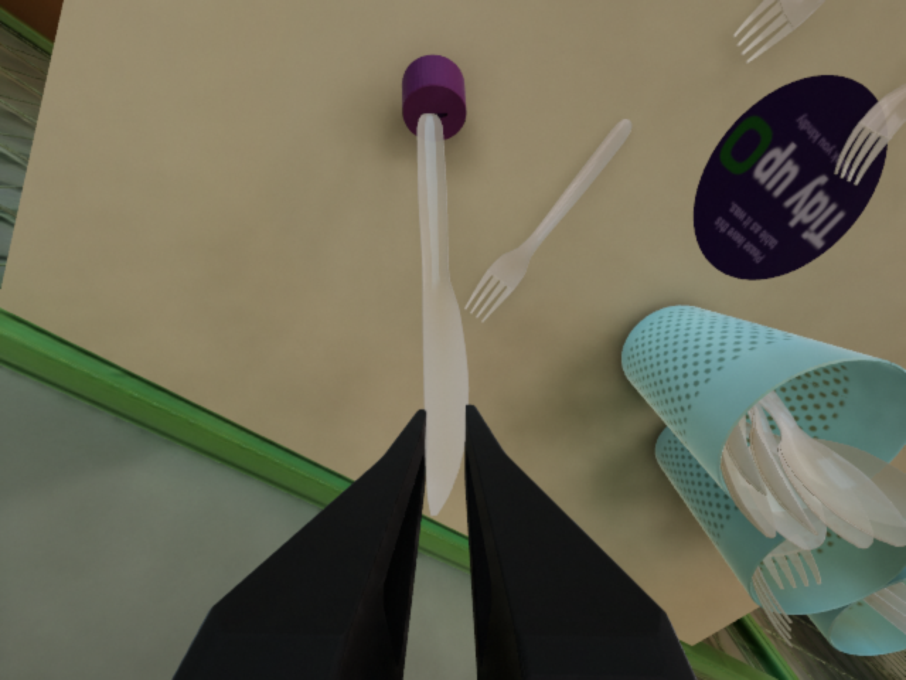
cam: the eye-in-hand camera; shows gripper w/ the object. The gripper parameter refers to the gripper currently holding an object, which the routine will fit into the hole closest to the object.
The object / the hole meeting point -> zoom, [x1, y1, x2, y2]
[320, 70, 480, 230]
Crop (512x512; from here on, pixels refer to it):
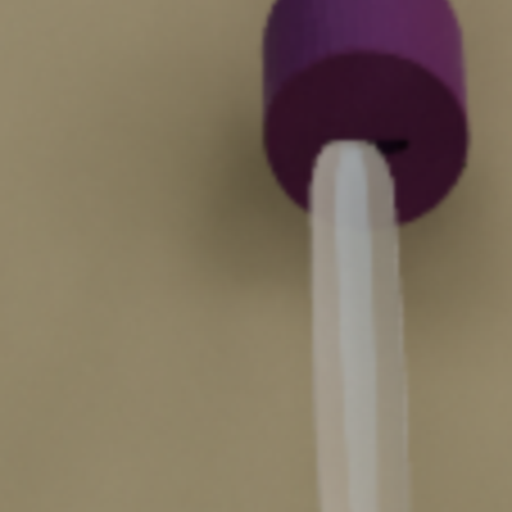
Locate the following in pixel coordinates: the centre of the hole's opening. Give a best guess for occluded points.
(367, 149)
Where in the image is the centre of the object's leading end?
(349, 142)
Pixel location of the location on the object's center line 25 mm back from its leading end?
(356, 275)
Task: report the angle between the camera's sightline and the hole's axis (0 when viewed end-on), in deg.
43.7
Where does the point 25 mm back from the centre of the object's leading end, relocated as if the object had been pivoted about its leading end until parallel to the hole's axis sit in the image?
(355, 290)
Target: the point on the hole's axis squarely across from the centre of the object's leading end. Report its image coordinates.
(368, 175)
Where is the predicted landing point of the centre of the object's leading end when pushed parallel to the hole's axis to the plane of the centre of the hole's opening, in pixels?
(348, 114)
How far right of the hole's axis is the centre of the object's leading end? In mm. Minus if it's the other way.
-2.6
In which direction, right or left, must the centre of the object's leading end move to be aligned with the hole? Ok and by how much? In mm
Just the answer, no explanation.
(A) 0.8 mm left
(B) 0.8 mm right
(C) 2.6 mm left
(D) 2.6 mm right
D
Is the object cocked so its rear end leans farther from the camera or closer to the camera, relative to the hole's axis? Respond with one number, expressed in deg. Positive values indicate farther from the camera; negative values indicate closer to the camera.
-6.0
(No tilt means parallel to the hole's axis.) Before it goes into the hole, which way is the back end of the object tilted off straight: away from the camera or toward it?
The back end is tilted 6.0° toward the camera.
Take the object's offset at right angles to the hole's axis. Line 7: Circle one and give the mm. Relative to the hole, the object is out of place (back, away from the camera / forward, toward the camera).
Forward, toward the camera, 5.8 mm
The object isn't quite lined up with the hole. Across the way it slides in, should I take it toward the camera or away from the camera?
away
